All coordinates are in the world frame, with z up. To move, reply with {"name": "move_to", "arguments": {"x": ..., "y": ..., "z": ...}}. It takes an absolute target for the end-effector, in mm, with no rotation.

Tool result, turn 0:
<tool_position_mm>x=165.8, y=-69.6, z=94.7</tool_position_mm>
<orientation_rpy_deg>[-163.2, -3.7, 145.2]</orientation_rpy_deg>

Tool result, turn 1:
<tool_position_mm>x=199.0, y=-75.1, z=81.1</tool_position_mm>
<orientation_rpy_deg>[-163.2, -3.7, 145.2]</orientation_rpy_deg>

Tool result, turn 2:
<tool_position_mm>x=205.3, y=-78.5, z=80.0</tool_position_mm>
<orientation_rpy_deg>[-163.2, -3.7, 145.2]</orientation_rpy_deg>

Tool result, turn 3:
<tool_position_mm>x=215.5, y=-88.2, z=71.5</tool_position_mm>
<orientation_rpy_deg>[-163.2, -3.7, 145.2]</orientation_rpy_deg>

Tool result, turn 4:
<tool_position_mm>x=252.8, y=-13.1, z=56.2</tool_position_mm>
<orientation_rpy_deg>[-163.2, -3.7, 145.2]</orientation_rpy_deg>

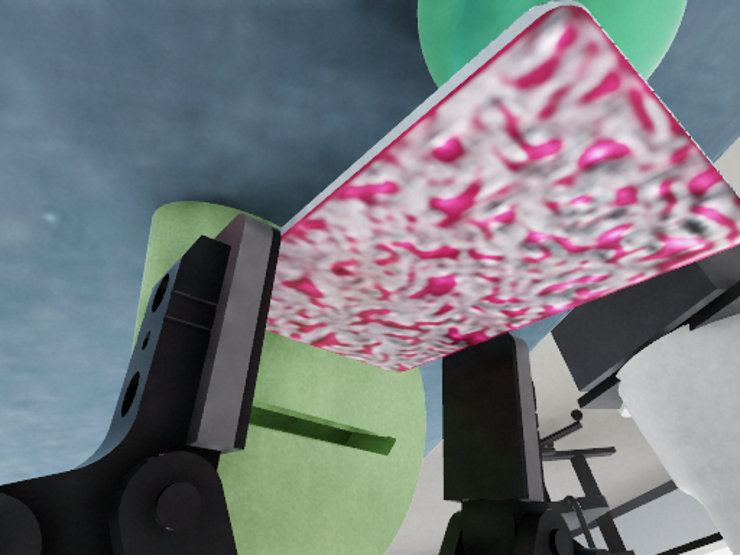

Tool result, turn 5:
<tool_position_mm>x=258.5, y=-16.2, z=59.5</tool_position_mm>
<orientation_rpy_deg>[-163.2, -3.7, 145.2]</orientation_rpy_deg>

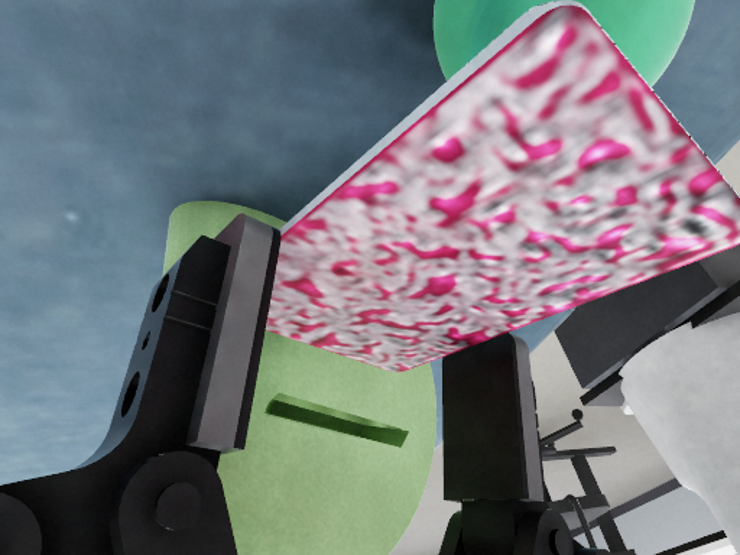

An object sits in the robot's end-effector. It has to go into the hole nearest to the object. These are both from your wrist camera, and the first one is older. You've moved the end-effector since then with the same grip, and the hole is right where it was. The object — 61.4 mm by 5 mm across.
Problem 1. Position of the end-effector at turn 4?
x=252.8, y=-13.1, z=56.2

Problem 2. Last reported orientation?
[-163.2, -3.7, 145.2]

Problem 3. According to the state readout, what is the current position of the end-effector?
x=258.5, y=-16.2, z=59.5
